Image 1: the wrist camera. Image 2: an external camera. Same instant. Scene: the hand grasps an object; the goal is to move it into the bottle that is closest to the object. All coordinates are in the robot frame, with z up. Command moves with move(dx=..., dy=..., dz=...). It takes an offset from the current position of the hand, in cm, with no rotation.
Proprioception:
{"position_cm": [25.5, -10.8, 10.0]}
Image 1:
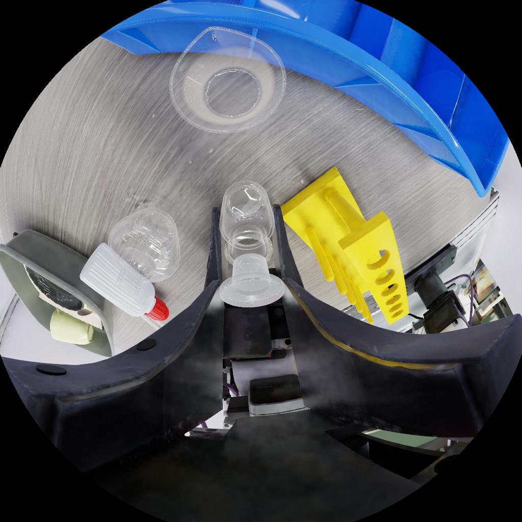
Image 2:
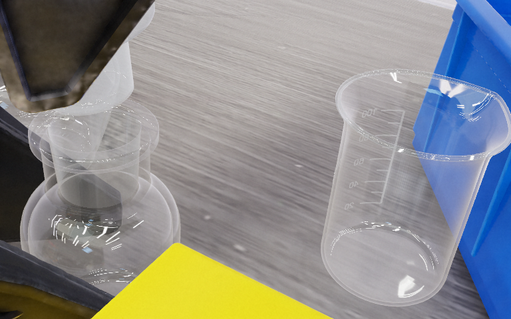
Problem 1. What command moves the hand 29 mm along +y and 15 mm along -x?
move(dx=-1.5, dy=2.9, dz=0.0)
